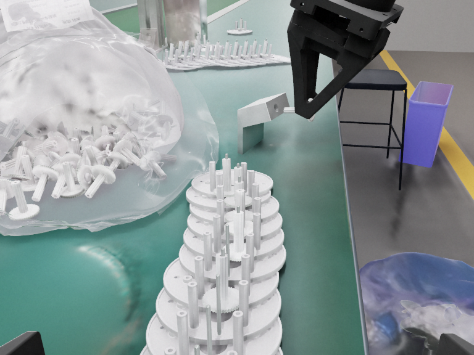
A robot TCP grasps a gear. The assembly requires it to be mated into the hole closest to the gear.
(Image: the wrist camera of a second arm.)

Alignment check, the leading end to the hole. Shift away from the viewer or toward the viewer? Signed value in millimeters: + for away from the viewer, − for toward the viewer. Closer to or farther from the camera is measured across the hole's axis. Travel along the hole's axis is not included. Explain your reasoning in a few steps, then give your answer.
Leading end at [284, 110], hole at [276, 107]
Gap along the axis ≈ 7.2 mm
Pushed straight in, it lands at [277, 112]
Its miss has a component of 0.6 px away from the viewer
Scale that way ≈ 0.48 px/mm
Offset = 0.6 / 0.48 = 1.2 mm
Final answer: -1.2
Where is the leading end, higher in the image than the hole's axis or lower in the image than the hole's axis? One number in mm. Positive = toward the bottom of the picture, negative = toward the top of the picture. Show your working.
Leading end at [284, 110], hole at [276, 107]
Gap along the axis ≈ 7.2 mm
Pushed straight in, it lands at [277, 112]
Its miss has a component of 4.7 px toward the bottom of the picture
Scale that way ≈ 1.08 px/mm
Offset = 4.7 / 1.08 = 4.4 mm
Final answer: 4.4
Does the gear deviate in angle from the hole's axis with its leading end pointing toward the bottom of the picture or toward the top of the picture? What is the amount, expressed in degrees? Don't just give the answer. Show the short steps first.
Leading end at [284, 110]
10 mm back along its center line: [294, 110]
If it were straight, that would be at [294, 108]
The difference has a component of 2.3 px toward the bottom of the picture
At about 1.1 px/mm, that's 2.3 / 1.1 = 2.1 mm
Its rear end leans asin(2.1 / 10) = 12° that way, so its leading end points toward the top of the picture
Final answer: up, 12°
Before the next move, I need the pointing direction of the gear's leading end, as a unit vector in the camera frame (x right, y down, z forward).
[-0.87, -0.06, 0.49]
